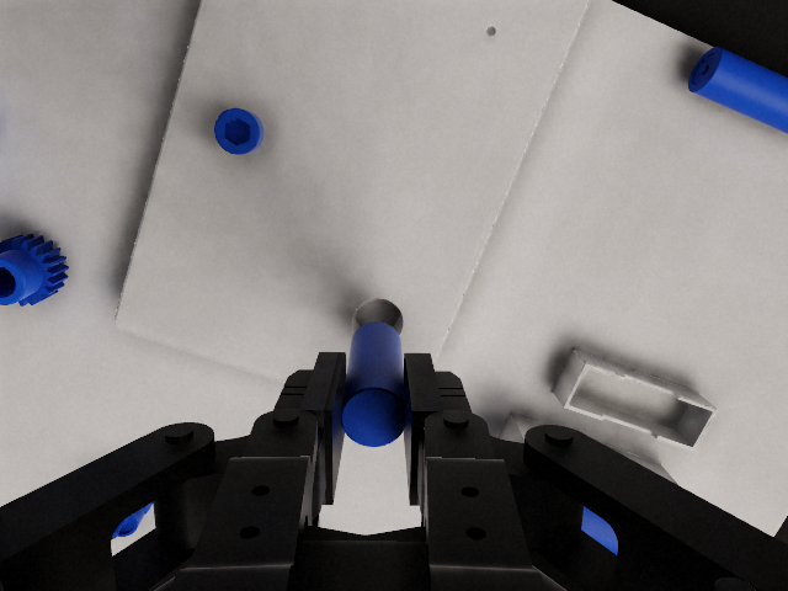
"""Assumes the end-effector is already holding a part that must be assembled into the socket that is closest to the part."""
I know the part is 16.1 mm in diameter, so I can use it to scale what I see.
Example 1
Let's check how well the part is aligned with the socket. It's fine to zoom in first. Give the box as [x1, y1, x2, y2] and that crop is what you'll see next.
[290, 260, 490, 460]
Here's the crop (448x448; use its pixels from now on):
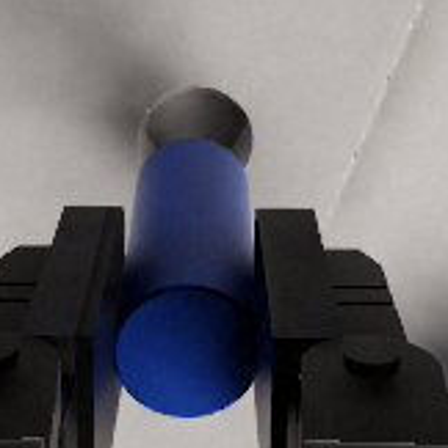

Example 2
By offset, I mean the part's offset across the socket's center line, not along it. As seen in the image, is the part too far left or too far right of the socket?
Too far left

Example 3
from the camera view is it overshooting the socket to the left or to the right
to the left

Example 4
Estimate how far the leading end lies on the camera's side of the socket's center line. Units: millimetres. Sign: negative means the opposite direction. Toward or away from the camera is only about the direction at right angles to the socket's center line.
-3.9

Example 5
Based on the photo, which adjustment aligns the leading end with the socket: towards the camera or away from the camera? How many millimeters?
3.9 mm towards

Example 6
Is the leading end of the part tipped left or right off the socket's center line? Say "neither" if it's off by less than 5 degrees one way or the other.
neither

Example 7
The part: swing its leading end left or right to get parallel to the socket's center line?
Left

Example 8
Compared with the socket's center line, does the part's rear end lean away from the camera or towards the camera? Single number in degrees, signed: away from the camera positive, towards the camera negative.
0

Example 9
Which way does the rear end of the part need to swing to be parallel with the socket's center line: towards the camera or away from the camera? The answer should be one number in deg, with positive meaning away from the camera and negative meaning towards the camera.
0
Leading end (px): [192, 189]
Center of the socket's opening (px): [195, 140]
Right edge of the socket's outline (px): [252, 137]
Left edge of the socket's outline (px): [139, 144]
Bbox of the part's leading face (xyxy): [136, 136, 248, 241]
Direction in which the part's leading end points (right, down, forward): [-0.02, -0.28, 0.96]
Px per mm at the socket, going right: 6.7
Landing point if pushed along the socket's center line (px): [191, 165]
